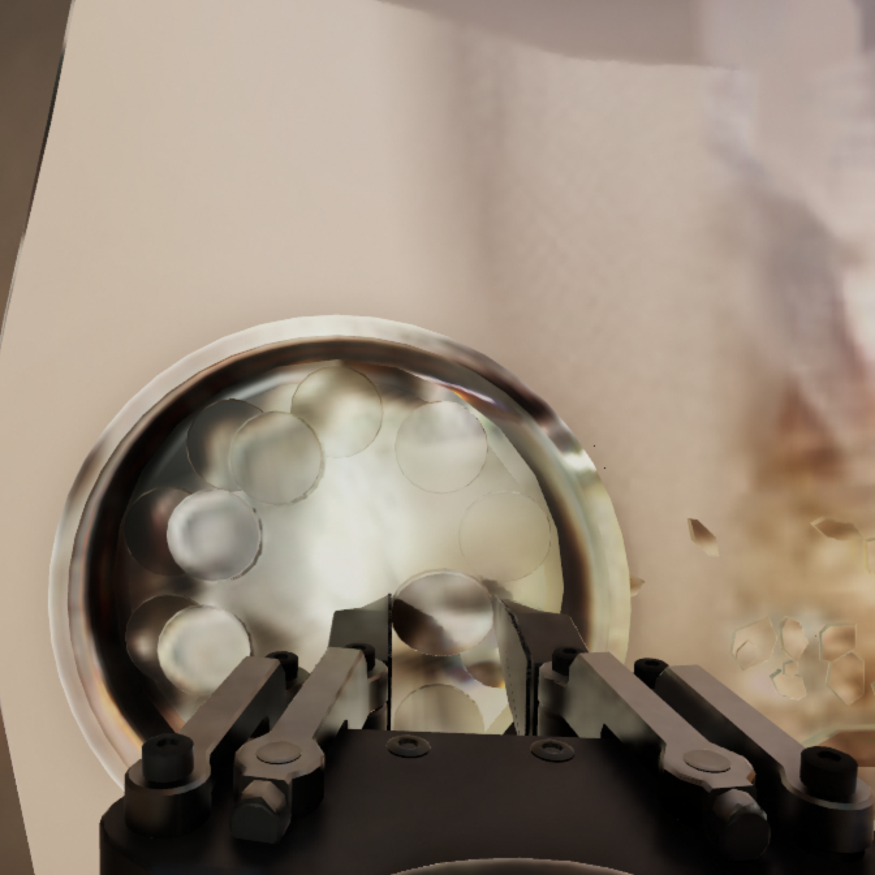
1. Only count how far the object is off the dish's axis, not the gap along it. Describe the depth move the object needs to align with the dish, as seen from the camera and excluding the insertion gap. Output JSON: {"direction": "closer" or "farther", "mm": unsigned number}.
{"direction": "farther", "mm": 5.5}
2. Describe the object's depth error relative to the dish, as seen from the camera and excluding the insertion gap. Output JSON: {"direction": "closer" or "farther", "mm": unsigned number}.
{"direction": "closer", "mm": 5.5}
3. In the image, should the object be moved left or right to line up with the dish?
Left
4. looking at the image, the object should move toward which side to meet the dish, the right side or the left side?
the left side
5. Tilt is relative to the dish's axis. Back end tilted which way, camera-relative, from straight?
Away from the camera.
